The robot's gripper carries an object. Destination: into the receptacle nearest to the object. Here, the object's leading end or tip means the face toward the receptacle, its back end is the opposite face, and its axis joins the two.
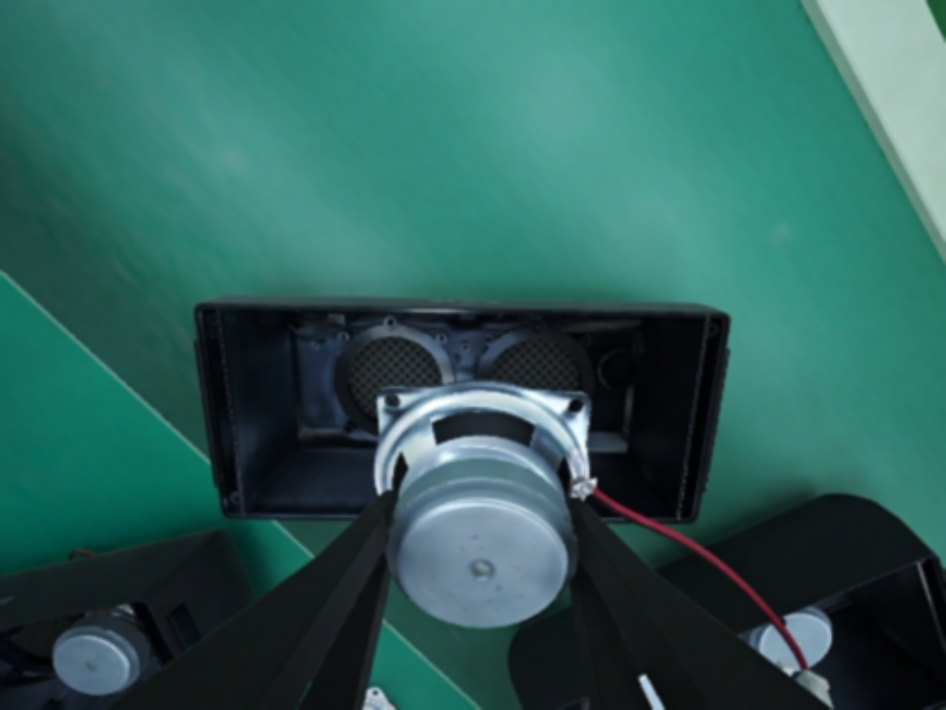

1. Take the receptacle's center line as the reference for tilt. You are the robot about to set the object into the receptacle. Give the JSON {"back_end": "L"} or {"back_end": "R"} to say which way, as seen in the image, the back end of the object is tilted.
{"back_end": "L"}
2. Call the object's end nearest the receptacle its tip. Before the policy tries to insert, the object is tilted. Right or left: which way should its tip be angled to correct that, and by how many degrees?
Left, 2 degrees
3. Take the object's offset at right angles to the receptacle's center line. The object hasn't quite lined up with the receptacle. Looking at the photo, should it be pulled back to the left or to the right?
It should be pulled back to the left.
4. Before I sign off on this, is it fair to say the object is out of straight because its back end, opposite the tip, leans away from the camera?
Yes
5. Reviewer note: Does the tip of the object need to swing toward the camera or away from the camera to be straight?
The tip needs to swing 8° away from the camera.
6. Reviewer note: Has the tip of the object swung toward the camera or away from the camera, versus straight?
The tip has swung 8° toward the camera.
